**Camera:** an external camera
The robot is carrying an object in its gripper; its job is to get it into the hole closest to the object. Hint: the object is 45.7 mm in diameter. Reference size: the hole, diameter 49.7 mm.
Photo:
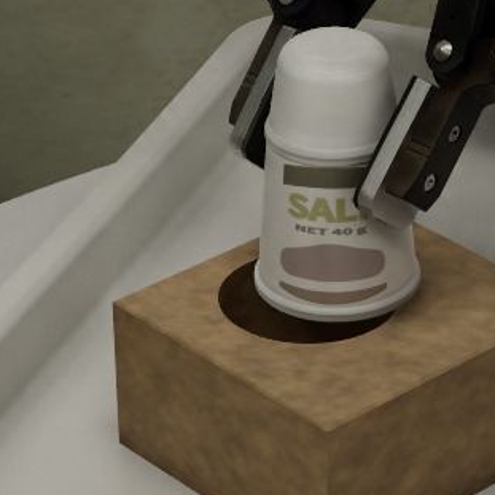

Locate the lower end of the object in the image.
(337, 278)
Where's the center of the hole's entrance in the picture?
(308, 295)
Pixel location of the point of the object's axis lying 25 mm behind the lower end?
(335, 200)
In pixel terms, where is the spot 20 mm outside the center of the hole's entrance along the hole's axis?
(308, 232)
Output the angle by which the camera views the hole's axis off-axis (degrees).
59°
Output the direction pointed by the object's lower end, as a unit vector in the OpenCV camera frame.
[0.02, 0.85, 0.53]
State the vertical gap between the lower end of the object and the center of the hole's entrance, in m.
0.0015 m
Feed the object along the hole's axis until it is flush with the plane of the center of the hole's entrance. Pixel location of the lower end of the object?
(337, 283)
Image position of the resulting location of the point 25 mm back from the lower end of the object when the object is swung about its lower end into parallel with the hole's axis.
(337, 199)
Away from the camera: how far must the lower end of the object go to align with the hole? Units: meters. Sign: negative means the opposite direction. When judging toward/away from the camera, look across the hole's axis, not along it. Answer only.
-0.0067
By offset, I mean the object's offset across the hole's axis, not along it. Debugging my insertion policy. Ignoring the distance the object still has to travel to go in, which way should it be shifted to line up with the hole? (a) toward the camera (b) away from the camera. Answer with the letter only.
a
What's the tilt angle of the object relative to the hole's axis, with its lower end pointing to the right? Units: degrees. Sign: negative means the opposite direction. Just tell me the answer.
1
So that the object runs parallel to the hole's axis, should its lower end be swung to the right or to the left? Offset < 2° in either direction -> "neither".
neither
